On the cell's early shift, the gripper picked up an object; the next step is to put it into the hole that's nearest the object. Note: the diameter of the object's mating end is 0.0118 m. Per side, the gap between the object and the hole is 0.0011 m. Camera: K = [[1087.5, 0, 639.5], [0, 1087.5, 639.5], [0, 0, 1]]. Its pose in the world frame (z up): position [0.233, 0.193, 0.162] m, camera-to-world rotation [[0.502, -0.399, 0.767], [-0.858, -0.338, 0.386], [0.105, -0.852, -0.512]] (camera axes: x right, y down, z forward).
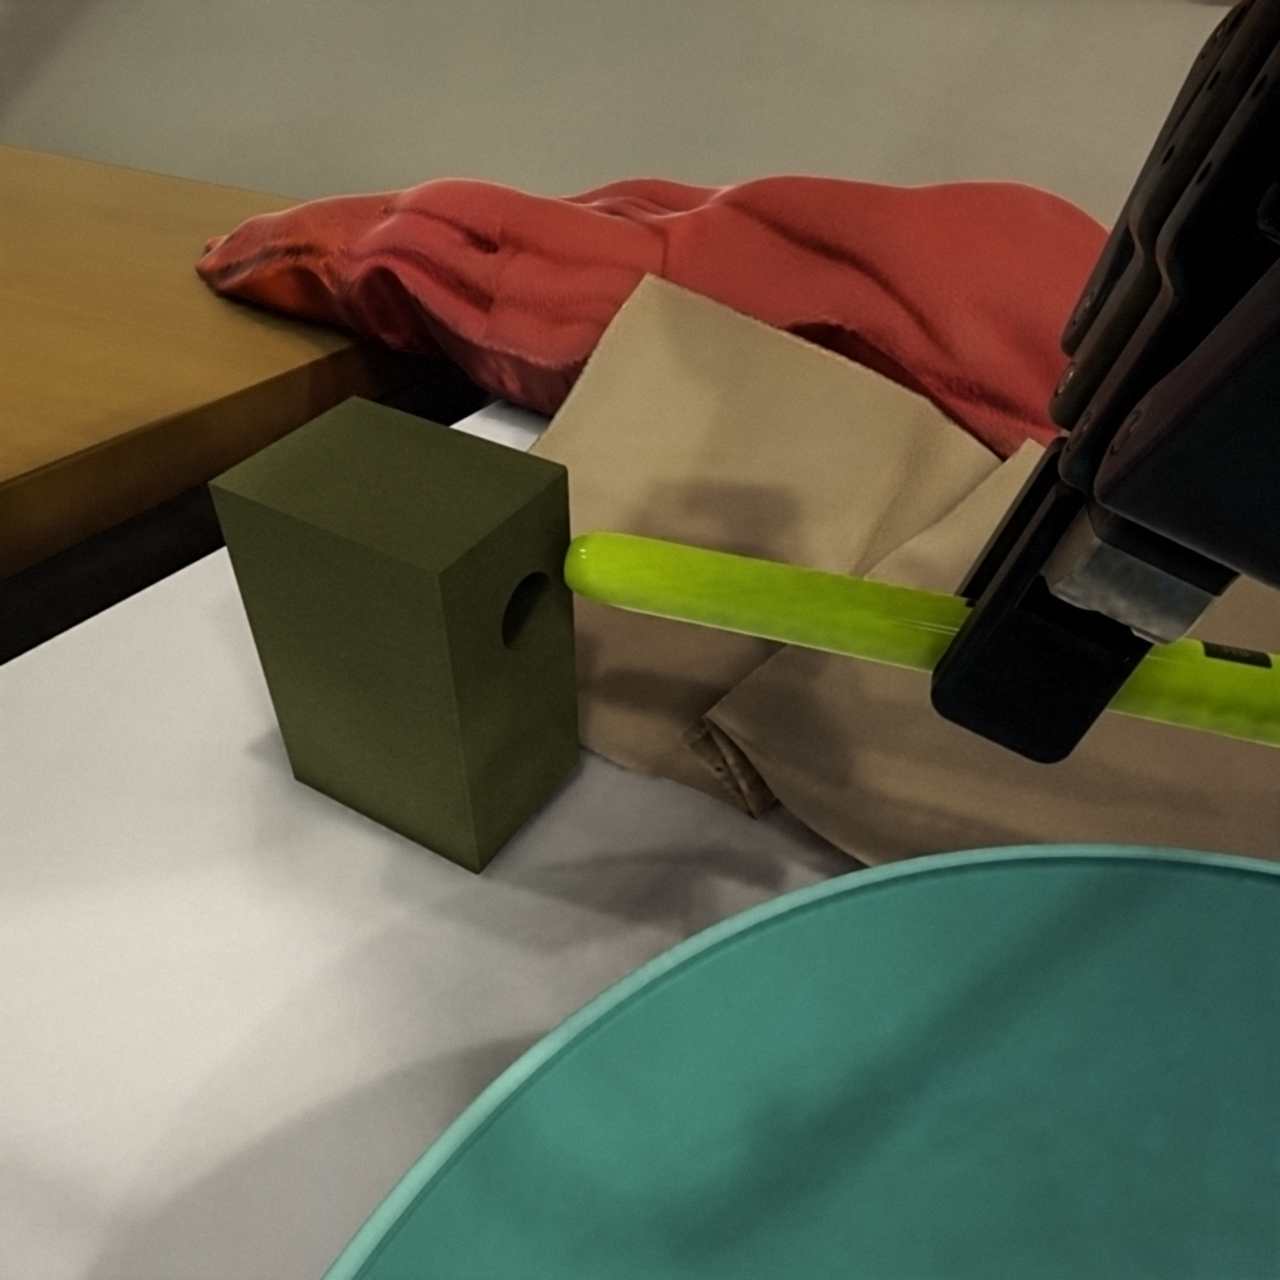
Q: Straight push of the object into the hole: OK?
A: No. Swing the object's tail end 9° toward the bottom of the picture and 11° to the near side, pivoting on its leading end. Shift the object 10 mm toward the bottom of the picture. Then push it straight in.
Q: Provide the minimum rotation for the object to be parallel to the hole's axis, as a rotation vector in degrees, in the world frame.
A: [2, 0, -15]
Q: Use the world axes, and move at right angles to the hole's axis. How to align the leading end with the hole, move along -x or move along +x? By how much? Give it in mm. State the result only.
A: -x, 6 mm
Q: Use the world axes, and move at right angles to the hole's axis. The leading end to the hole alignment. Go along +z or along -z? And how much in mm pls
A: -z, 8 mm
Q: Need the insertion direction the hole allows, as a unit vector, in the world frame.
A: [0.00, 1.00, 0.00]
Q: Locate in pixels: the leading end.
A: (570, 560)
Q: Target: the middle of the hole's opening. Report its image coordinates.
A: (527, 612)
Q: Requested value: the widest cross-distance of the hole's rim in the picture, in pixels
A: 86 px
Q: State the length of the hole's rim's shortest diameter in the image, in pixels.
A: 41 px
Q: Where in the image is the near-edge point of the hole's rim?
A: (506, 605)
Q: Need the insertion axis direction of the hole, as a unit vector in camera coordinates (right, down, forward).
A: [-0.86, -0.34, 0.39]
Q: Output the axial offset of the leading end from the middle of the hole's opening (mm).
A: 4 mm
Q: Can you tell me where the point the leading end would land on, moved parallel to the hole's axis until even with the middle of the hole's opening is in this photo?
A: (552, 553)
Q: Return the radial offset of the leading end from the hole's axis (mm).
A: 10 mm
